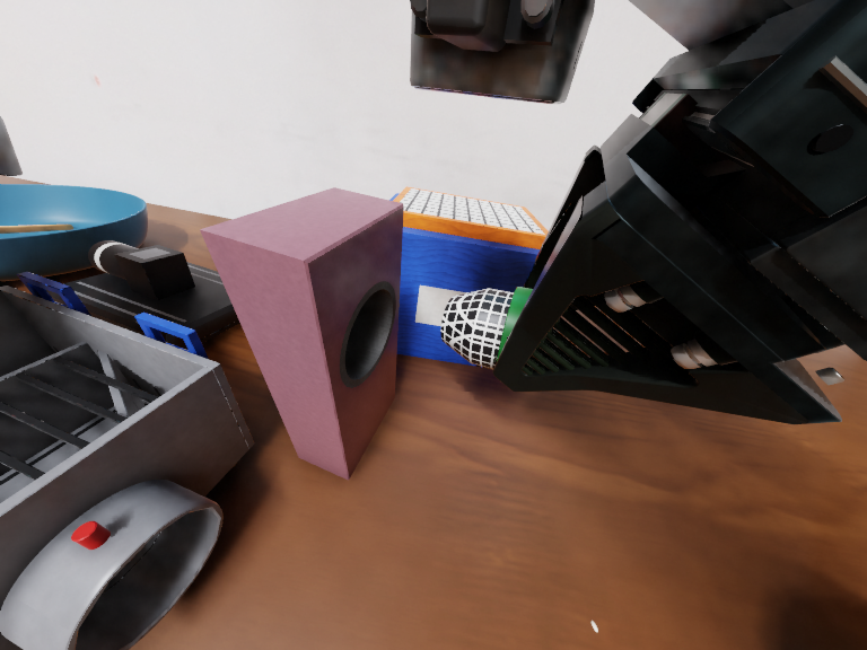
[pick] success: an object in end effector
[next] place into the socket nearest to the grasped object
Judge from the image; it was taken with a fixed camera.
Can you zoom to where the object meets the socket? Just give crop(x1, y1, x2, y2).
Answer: crop(330, 170, 620, 460)
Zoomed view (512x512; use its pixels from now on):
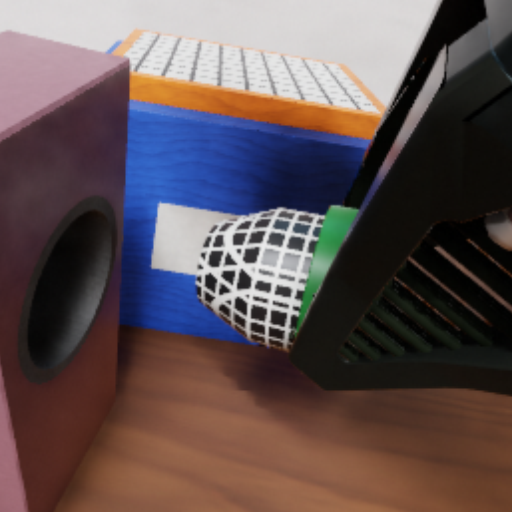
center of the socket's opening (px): [75, 290]
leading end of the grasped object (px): [211, 262]
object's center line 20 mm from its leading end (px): [277, 277]
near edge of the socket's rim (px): [36, 285]
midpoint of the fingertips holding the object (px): [331, 310]
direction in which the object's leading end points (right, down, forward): [-0.91, -0.22, 0.34]
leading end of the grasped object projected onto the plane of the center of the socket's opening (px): [118, 233]
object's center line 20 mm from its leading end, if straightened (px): [277, 282]
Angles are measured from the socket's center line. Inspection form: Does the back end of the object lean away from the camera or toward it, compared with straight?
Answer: The back end leans 9° toward the camera.
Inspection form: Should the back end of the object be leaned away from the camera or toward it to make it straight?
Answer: The back end should be leaned 9° away from the camera.
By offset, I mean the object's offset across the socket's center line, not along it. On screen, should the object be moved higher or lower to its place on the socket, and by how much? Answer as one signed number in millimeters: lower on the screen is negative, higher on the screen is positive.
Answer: -19 mm
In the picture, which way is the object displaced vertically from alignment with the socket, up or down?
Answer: Up
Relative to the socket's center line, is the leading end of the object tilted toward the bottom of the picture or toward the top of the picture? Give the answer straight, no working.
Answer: down
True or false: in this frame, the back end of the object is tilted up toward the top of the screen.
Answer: True
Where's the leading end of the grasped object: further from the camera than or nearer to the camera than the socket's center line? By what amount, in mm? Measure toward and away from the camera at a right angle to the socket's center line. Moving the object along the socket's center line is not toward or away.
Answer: 19 mm further
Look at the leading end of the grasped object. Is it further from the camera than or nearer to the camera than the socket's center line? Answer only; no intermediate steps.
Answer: further
